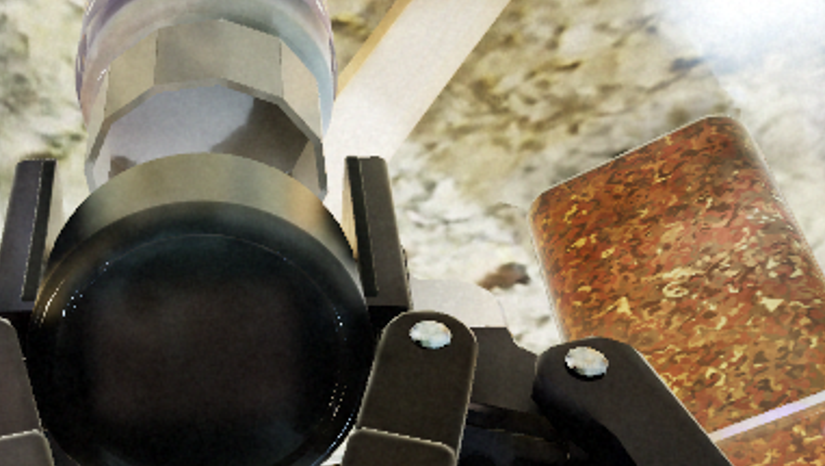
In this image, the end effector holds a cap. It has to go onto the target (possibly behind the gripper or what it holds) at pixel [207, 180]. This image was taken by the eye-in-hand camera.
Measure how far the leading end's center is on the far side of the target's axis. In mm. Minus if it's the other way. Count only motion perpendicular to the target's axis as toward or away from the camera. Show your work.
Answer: Leading end at x=204, y=297, target at x=207, y=180
Gap along the axis ≈ 30.7 mm
Pushed straight on, it lands at x=207, y=169
Its miss has a component of 11.7 px toward the camera
Scale that way ≈ 5.03 px/mm
Offset = 11.7 / 5.03 = 2.3 mm
=> -2.3
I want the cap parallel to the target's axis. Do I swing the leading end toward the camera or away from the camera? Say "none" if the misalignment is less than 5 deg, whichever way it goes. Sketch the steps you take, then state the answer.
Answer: Leading end at x=204, y=297
20 mm back along its center line: x=202, y=363
If it were straight, that would be at x=202, y=399
The difference has a component of 31.4 px toward the camera
At about 5.44 px/mm, that's 31.4 / 5.44 = 5.8 mm
Its tail end leans asin(5.8 / 20) = 17° that way, so its leading end points away from the camera
=> Toward
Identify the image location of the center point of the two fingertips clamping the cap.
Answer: x=203, y=201
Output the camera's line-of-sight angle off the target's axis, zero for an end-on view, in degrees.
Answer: 37 deg
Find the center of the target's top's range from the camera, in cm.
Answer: 22.1 cm
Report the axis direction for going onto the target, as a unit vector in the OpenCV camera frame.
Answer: [0.00, -0.64, 0.76]
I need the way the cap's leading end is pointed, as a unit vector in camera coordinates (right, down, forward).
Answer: [0.00, -0.40, 0.92]
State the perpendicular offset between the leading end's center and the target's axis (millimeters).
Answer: 2.3 mm
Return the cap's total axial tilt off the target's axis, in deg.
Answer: 17 deg
